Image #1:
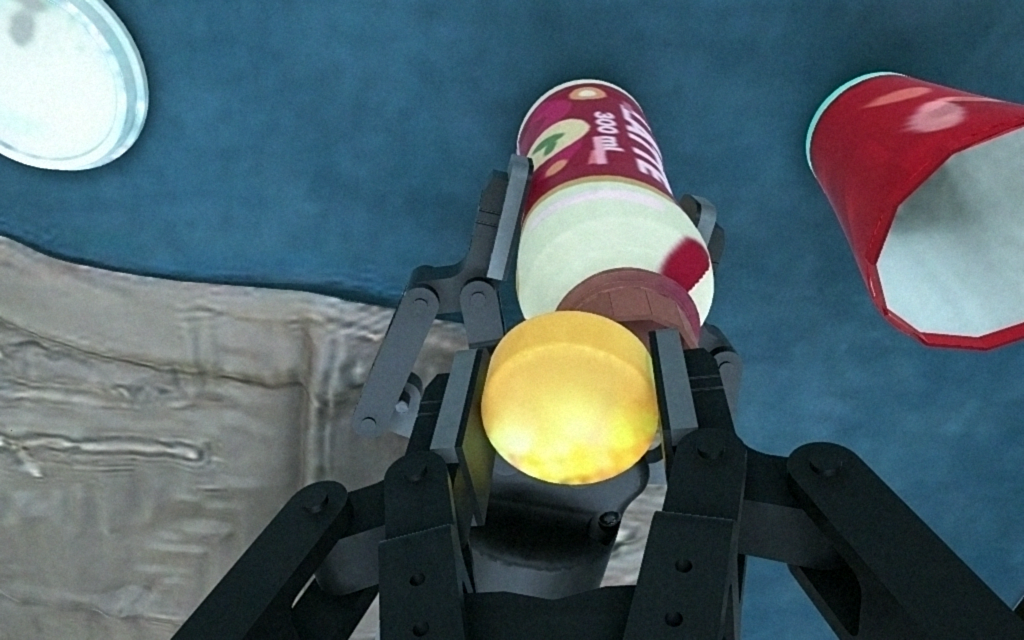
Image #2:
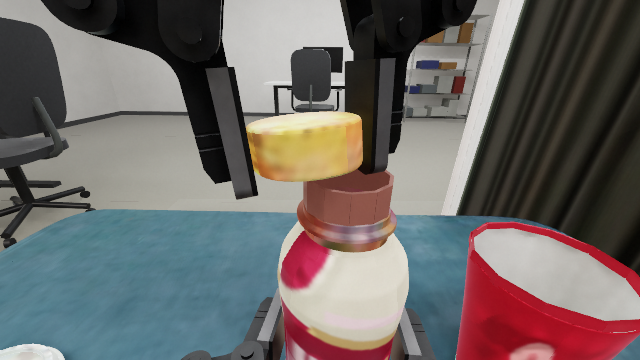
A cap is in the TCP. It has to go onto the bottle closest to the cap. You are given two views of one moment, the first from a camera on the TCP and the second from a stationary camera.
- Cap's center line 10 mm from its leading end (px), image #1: (571, 402)
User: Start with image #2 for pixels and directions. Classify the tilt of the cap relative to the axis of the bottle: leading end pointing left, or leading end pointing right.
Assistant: Right
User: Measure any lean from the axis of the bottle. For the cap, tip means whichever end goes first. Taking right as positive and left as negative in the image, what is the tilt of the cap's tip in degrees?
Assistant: 4°
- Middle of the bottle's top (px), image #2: (348, 173)
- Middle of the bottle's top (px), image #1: (632, 373)
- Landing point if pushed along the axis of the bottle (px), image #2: (308, 173)
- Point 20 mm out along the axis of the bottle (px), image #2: (351, 118)
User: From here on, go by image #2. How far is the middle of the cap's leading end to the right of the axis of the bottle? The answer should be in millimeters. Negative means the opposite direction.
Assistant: -14.6
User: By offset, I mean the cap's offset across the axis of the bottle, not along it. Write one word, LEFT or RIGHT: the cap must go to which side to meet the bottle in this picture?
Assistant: RIGHT
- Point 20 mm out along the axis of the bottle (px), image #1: (643, 428)
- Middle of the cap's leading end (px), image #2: (308, 164)
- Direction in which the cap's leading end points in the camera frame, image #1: [0.09, -0.52, 0.85]
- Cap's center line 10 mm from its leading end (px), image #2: (306, 137)
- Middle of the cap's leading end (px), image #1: (572, 376)
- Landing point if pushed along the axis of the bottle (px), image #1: (571, 367)
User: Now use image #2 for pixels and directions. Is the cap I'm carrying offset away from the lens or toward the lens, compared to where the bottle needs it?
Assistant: It's offset toward the lens.
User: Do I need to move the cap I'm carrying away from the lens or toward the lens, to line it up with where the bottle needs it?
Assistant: I need to move it away from the lens.
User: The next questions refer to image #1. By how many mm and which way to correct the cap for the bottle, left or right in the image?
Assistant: 14.0 mm right
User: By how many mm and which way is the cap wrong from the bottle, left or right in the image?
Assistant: 14.0 mm left
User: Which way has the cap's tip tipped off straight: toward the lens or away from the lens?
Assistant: Away from the lens, by 2°.
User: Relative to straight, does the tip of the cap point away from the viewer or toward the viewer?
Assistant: away
